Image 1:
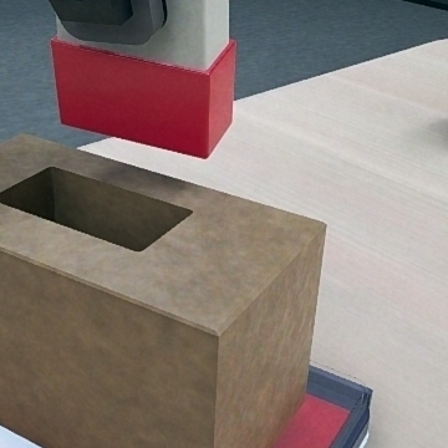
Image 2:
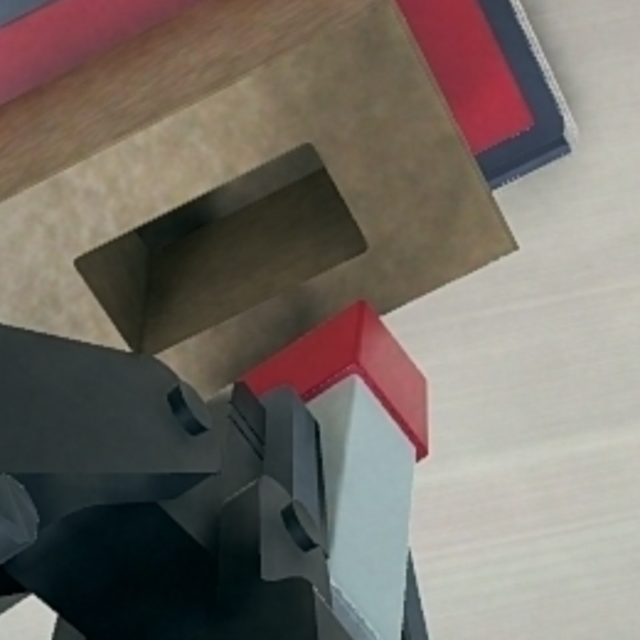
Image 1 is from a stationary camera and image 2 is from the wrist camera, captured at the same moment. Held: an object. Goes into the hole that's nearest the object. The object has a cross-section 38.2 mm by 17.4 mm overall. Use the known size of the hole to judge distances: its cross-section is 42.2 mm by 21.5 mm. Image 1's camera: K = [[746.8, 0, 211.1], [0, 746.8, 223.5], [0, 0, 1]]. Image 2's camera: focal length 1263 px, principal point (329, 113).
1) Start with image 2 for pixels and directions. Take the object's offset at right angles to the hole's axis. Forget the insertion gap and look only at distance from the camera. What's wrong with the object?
Too far from the camera.
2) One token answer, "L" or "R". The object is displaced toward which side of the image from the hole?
R
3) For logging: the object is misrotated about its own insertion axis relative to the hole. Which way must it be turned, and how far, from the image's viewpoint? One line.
clockwise 10 degrees
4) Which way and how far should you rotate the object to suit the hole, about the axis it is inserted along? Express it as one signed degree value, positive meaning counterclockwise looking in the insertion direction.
-10°
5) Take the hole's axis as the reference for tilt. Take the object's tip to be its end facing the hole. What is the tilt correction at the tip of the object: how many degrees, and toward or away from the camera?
7° toward the camera
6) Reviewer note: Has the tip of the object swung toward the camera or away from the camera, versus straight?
The tip has swung 7° away from the camera.
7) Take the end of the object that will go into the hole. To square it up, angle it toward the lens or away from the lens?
Toward the lens
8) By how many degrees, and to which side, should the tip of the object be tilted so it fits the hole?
9° to the left
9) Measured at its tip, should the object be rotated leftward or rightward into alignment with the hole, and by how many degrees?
Leftward, 9°
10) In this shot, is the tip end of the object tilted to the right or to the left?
It's tilted to the right.
